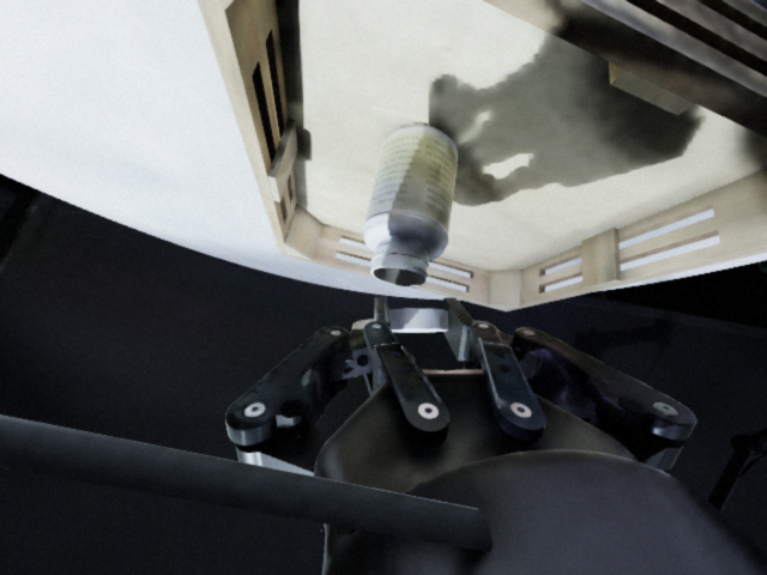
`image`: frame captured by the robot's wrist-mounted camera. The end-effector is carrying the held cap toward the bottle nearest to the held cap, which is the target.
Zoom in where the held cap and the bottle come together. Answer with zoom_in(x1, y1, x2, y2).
zoom_in(310, 220, 490, 400)
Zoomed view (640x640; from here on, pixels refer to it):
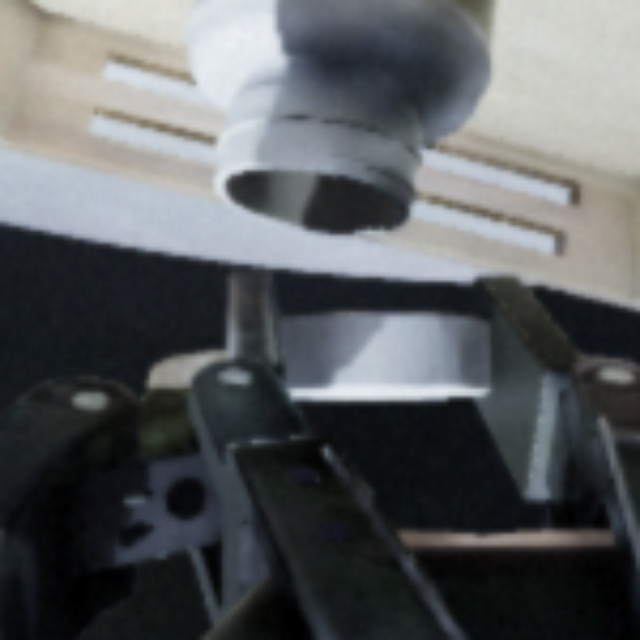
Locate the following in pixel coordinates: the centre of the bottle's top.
(310, 203)
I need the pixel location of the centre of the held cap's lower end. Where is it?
(372, 327)
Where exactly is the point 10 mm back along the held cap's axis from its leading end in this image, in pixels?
(374, 385)
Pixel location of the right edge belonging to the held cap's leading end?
(490, 326)
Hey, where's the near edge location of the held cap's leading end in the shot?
(382, 312)
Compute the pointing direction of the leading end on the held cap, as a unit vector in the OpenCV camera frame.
[0.00, -0.98, 0.20]
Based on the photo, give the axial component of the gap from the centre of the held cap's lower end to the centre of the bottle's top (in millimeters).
19.5 mm
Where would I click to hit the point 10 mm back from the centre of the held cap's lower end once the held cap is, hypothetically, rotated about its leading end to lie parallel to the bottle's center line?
(364, 384)
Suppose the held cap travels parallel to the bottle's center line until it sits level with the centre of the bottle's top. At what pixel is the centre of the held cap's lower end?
(388, 220)
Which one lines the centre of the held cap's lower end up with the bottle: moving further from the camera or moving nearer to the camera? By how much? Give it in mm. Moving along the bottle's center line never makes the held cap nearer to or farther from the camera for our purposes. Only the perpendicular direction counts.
Unclear from this view: somewhere between 10.0 mm nearer and 1.0 mm further. A closer look or another angle would help.
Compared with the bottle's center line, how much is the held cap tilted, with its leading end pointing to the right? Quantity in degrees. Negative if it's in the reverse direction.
-10
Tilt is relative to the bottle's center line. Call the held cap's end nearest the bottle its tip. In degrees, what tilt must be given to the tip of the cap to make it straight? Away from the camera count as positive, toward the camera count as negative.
+5°
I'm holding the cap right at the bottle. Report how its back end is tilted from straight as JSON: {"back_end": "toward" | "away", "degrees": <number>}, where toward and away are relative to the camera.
{"back_end": "away", "degrees": 5}
